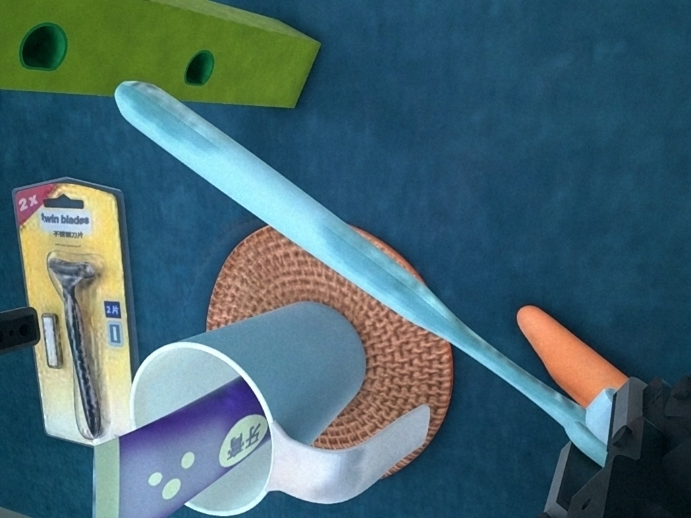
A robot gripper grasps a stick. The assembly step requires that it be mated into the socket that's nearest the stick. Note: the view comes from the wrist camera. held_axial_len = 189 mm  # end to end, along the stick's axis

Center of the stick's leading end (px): (122, 90)
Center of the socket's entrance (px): (44, 49)
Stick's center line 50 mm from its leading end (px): (250, 183)
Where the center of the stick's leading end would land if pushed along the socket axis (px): (57, 48)
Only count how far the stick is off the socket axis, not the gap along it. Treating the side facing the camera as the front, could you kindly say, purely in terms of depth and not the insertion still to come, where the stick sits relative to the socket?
Behind it
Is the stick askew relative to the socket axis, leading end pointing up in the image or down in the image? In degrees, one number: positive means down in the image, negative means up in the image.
-3
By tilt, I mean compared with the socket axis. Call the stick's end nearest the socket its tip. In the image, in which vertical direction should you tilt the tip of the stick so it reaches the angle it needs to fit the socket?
Down
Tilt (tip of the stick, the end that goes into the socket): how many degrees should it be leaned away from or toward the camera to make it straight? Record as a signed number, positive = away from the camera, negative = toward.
10°
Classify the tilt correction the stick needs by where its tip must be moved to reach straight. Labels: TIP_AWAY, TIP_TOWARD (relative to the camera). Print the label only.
TIP_AWAY
